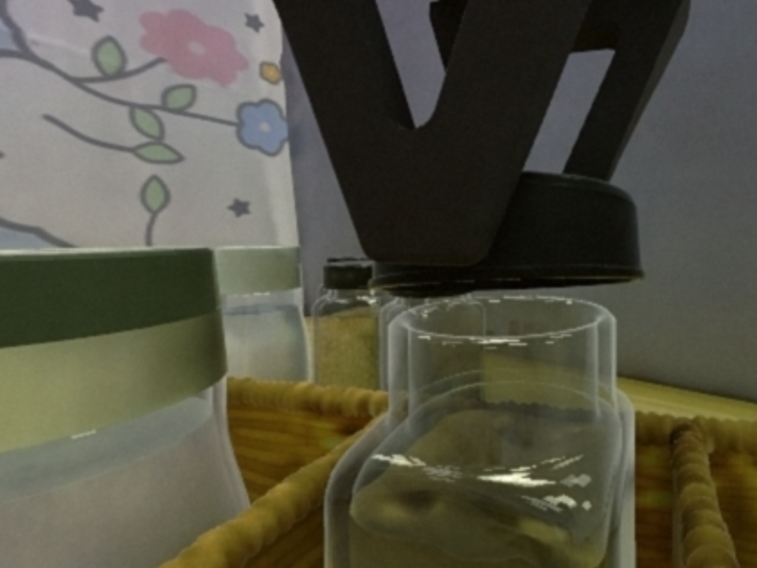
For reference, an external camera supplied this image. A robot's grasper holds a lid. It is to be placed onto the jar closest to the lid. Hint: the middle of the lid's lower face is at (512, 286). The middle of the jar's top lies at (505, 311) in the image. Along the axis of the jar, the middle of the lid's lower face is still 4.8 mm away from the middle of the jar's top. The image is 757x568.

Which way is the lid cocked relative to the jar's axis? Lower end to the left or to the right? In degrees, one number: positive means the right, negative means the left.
1
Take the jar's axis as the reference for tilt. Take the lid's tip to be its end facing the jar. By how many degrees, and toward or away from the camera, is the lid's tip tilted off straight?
10 degrees, toward the camera.
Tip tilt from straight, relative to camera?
10° toward the camera.
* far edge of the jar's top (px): (506, 295)
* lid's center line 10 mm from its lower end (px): (510, 227)
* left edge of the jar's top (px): (391, 314)
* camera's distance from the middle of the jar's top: 7.2 cm
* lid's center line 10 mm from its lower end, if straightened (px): (511, 226)
